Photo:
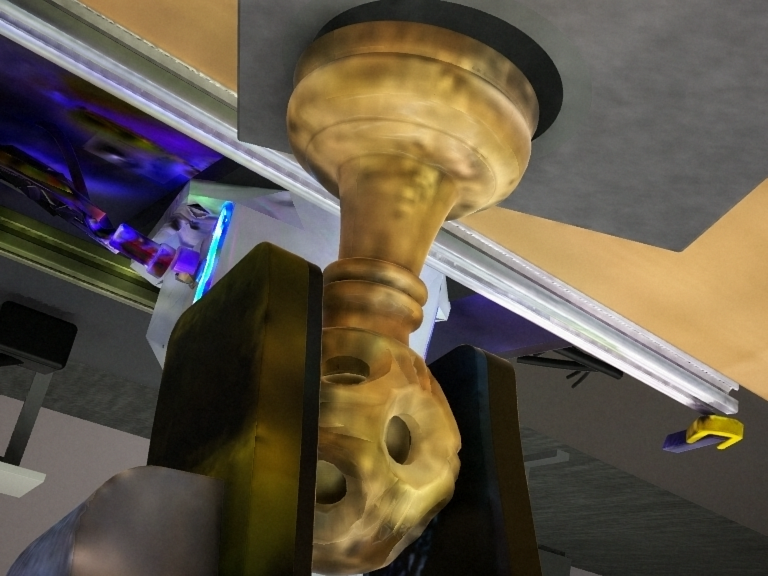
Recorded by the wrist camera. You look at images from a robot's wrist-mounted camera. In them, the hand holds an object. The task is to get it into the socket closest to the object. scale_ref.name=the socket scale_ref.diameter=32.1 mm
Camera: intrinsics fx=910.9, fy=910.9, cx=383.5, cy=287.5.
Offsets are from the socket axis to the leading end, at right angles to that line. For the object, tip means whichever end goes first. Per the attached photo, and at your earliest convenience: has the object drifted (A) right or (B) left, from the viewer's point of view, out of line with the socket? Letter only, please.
B

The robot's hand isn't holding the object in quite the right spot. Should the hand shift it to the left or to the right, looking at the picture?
It should shift it to the right.

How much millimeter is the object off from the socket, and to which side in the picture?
2 mm to the left

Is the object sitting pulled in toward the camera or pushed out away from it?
Pushed out away from the camera, 2 mm.

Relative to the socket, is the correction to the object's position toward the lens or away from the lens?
Toward the lens

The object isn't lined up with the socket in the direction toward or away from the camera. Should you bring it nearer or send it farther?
Nearer
